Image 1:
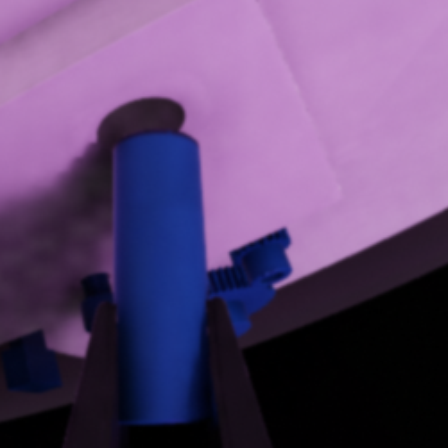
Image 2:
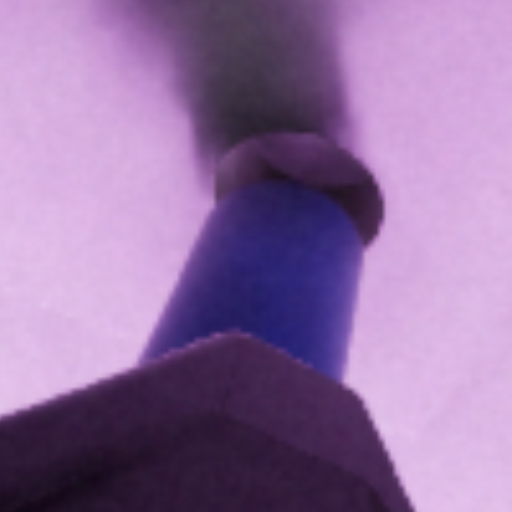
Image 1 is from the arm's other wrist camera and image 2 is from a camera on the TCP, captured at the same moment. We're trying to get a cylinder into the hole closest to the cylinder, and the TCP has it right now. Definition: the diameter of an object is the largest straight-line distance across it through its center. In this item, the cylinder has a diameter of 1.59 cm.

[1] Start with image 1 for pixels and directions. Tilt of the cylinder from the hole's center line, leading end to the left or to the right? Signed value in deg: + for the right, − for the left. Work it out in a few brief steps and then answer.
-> Leading end at (156, 147)
30 mm back along its center line: (161, 307)
If it were straight, that would be at (205, 296)
The difference has a component of 45.5 px to the left
At about 6.08 px/mm, that's 45.5 / 6.08 = 7.5 mm
Its back end leans asin(7.5 / 30) = 14° that way, so its leading end points to the right
So: 14
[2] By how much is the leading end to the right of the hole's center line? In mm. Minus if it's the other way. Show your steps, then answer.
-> Leading end at (156, 147), hole at (141, 126)
Gap along the axis ≈ 5.7 mm
Pushed straight in, it lands at (148, 123)
Its miss has a component of 7.8 px to the right
Scale that way ≈ 5.24 px/mm
Offset = 7.8 / 5.24 = 1.5 mm
So: 1.5
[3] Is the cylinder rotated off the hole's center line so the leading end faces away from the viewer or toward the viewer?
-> Toward
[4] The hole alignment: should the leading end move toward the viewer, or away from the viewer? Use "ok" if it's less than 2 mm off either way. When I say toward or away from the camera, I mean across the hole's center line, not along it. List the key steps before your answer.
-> Image 1: leading end at (156, 147), hole at (141, 126)
Image 2: leading end at (281, 251), hole at (297, 203)
Let g be the gap along the axis, d the offset away from image 1's camera, and s the offset to the right in image 1
s ≈ 1.5 mm
In image 1 it looks 4.4 mm out along the axis: 0.83 g + 0.56 d = 4.4
In image 2 it looks -0.1 mm across the axis (right is positive): -0.94 d - 0.34 s = -0.1
Solving: g = 5.6 mm, d = -0.4 mm
So: ok
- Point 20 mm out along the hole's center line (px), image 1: (170, 217)
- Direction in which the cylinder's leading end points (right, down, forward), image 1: [-0.05, -0.88, 0.48]
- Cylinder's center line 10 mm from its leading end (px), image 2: (265, 303)
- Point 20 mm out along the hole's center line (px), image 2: (250, 348)
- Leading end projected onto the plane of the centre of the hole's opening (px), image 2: (293, 214)
